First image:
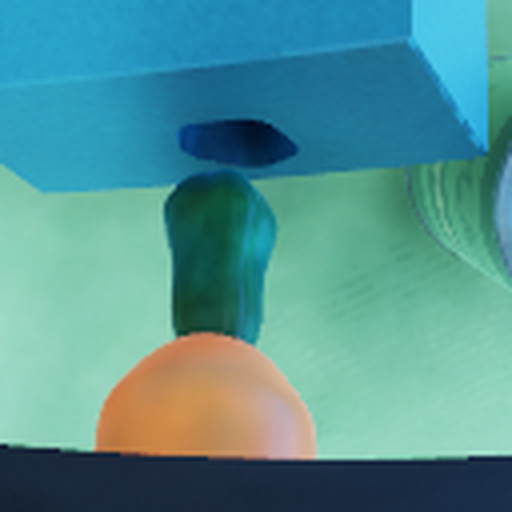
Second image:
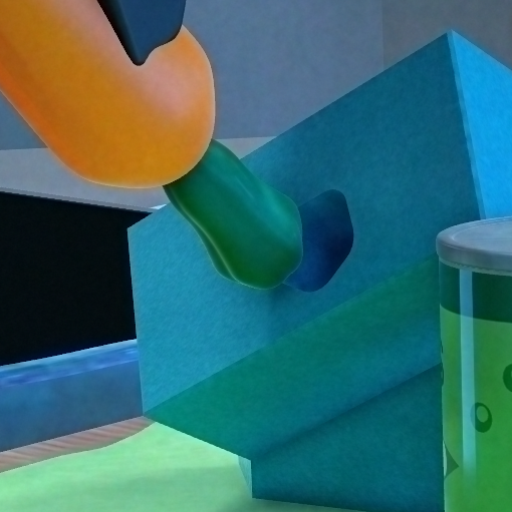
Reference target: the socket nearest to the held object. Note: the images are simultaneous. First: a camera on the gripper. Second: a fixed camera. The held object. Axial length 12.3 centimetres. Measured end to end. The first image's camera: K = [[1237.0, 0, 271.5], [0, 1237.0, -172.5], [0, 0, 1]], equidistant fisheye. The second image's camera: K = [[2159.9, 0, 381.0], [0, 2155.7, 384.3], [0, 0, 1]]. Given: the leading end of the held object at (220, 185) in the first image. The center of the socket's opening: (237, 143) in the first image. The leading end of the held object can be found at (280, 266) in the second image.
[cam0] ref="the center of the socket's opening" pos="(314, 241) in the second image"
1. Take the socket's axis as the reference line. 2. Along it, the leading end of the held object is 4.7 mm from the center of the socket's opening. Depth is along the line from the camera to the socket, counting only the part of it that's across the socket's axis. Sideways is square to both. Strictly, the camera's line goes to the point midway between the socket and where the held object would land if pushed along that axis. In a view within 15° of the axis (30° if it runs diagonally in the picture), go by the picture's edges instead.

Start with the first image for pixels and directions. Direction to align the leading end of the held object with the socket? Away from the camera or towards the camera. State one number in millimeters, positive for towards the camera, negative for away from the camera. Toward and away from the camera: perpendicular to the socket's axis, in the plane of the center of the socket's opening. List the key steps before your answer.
The first image: leading end at (220, 185), socket at (237, 143)
The second image: leading end at (280, 266), socket at (314, 241)
Let g be the gap along the axis, d the offset away from the first image's camera, and s the offset to the right in the first image
s ≈ -2.0 mm
In the first image it looks 6.8 mm out along the axis: 0.92 g + 0.38 d = 6.8
In the second image it looks 6.7 mm across the axis (down is positive): 0.93 d - 0.36 s = 6.7
Solving: g = 4.7 mm, d = 6.4 mm
Answer: +6.4

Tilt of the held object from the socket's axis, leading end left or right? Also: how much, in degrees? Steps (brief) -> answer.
Leading end at (220, 185)
30 mm back along its center line: (211, 350)
If it were straight, that would be at (204, 373)
The difference has a component of 5.7 px right
At about 7.04 px/mm, that's 5.7 / 7.04 = 0.8 mm
Its back end leans asin(0.8 / 30) = 2° that way, so its leading end points left
Answer: left, 2°

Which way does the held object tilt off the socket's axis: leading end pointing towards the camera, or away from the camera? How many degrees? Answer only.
away, 18°
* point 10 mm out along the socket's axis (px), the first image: (232, 204)
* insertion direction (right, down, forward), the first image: [0.06, -0.80, 0.60]
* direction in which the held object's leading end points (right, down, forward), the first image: [0.01, -0.57, 0.82]
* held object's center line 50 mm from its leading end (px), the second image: (110, 73)
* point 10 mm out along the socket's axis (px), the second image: (276, 220)
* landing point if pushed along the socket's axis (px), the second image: (298, 275)
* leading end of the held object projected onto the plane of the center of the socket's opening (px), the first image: (223, 157)

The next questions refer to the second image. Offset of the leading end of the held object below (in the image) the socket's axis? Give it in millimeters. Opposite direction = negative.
+6.7

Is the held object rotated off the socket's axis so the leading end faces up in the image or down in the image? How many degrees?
down, 17°
